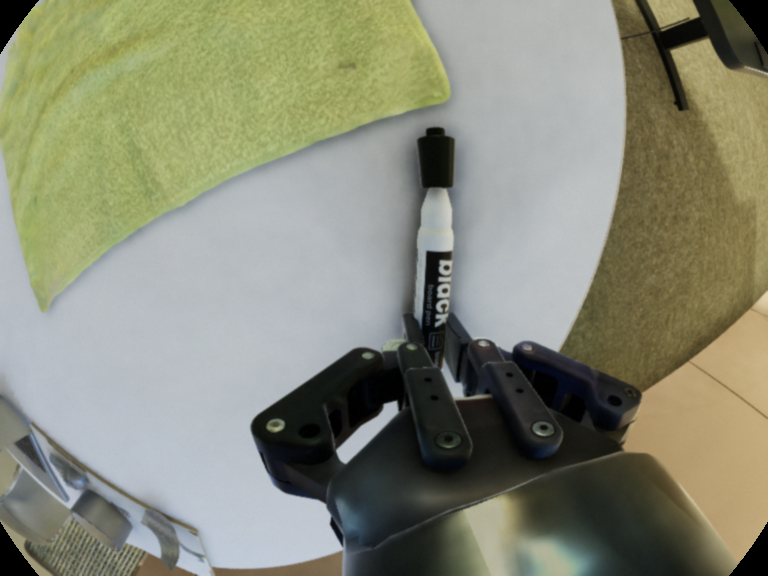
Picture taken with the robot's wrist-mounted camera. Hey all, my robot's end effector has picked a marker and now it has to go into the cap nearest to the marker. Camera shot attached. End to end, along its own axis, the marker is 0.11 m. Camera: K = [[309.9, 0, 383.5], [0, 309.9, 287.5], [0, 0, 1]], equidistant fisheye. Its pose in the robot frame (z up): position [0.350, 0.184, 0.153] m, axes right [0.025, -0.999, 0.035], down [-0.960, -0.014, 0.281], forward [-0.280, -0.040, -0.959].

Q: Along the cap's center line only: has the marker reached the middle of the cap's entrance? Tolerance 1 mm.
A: yes

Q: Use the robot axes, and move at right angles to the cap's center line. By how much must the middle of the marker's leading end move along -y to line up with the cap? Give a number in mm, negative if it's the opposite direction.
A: 0

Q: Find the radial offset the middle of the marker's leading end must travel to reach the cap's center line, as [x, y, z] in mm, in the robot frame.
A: [0.0, 0.1, 0.1]

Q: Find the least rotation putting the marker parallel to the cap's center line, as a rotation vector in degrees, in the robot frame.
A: [0, 1, 3]

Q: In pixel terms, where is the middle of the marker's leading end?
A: (437, 188)

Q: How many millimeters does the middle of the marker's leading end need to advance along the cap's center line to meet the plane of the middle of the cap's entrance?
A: 1 mm

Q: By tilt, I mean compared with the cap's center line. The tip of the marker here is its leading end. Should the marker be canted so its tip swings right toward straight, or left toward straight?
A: Left

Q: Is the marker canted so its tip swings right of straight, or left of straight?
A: Right

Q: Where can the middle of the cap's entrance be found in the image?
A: (437, 186)

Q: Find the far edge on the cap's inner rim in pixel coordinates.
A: (437, 187)

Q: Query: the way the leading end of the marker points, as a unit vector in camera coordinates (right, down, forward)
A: [0.02, -0.95, -0.30]

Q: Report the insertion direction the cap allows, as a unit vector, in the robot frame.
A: [1.00, 0.06, 0.00]
